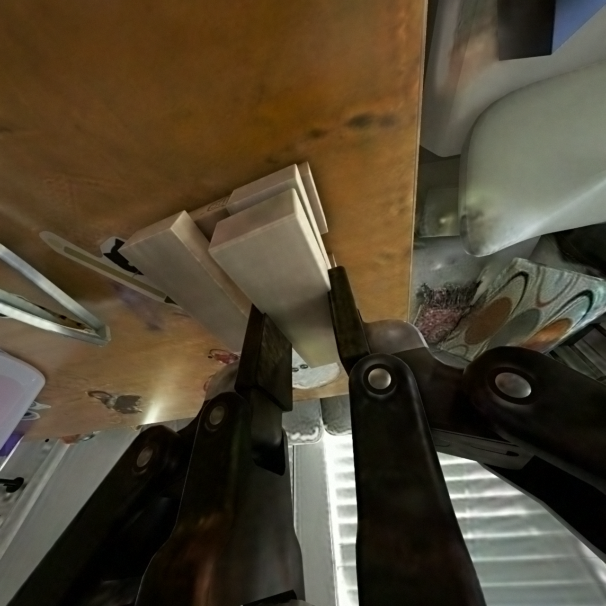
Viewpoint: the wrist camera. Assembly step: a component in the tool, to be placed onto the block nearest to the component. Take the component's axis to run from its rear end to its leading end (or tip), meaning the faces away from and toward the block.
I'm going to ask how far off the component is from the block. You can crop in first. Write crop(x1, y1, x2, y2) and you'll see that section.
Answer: crop(110, 120, 440, 450)
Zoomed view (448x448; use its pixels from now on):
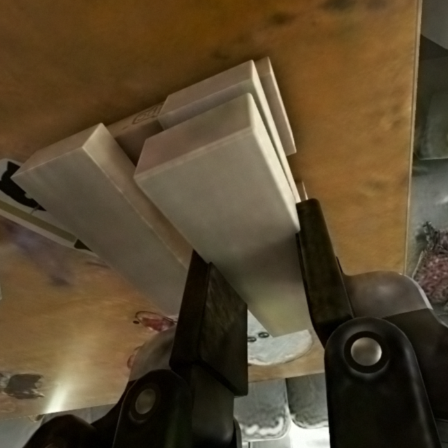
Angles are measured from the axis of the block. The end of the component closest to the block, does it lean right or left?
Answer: It leans left.
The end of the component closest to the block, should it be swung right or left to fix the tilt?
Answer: It should be swung right.
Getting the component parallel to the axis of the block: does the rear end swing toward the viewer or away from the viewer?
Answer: Toward
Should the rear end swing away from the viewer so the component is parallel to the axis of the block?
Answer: No
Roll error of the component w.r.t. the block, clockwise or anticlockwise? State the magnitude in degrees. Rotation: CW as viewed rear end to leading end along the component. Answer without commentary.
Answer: 2° anticlockwise
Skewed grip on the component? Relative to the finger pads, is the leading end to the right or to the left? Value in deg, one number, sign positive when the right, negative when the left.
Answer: -1
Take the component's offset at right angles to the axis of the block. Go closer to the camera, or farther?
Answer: Farther.
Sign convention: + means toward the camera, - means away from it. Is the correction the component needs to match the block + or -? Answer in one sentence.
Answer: The correction is -.
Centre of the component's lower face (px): (262, 232)
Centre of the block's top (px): (260, 217)
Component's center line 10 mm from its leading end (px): (265, 258)
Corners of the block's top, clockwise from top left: (153, 117), (254, 75), (325, 279), (263, 294)
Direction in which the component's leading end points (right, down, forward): [-0.08, -0.75, 0.66]
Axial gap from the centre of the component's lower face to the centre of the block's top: 7 mm
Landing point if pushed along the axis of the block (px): (262, 216)
